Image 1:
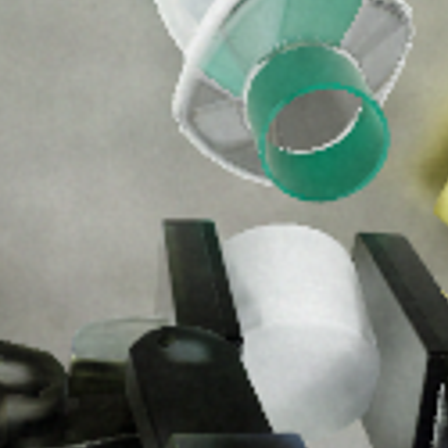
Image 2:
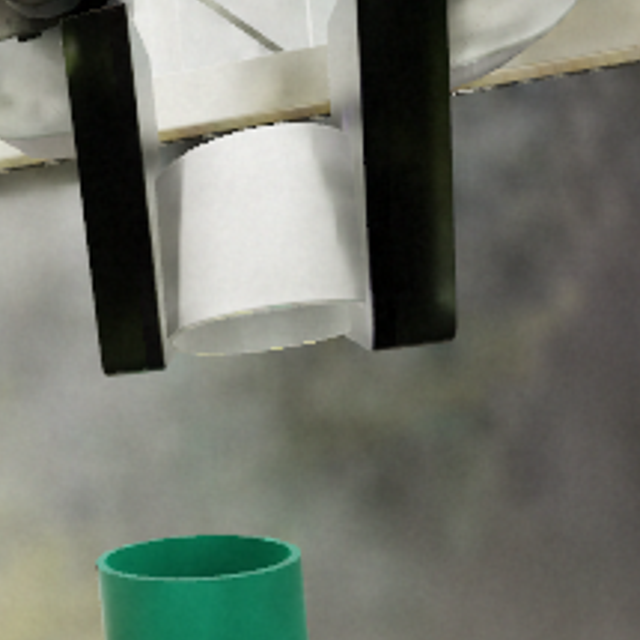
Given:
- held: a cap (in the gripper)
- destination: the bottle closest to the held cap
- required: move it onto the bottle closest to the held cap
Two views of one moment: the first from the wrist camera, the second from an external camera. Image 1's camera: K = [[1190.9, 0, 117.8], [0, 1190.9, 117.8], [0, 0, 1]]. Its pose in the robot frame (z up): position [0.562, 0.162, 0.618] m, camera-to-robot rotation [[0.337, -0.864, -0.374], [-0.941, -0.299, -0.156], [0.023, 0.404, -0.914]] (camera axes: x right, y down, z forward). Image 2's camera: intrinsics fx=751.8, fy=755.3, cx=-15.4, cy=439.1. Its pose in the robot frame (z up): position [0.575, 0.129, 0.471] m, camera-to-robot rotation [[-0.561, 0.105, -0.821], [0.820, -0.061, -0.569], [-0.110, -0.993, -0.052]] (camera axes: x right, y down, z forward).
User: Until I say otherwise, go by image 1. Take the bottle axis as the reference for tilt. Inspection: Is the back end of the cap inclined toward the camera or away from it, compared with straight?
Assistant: The back end is inclined 9.1° away from the camera.
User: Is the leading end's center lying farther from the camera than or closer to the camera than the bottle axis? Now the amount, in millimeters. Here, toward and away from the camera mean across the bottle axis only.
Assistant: Farther, 7.5 mm
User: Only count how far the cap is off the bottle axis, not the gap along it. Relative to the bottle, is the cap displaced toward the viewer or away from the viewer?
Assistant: Away from the viewer
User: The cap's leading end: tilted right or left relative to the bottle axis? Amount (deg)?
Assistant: Right, 3.0°
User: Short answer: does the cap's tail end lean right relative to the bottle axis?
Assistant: No
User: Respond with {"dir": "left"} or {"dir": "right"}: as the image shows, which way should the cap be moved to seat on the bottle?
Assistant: {"dir": "right"}
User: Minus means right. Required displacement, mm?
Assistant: -13.6 mm
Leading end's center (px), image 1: (274, 287)
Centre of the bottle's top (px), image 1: (324, 144)
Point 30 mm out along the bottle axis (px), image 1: (365, 242)
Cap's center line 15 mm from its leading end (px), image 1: (290, 365)
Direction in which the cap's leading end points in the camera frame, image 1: [-0.03, -0.55, 0.83]
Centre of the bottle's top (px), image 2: (194, 554)
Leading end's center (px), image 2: (268, 331)
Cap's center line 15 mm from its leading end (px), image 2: (253, 203)
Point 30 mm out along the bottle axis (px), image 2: (166, 259)
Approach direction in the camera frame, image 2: [0.11, 0.99, 0.05]
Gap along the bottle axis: 22.2 mm
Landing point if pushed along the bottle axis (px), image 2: (285, 526)
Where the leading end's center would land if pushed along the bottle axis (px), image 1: (254, 212)
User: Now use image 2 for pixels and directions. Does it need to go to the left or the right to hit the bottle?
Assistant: left
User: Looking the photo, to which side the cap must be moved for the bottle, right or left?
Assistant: Left
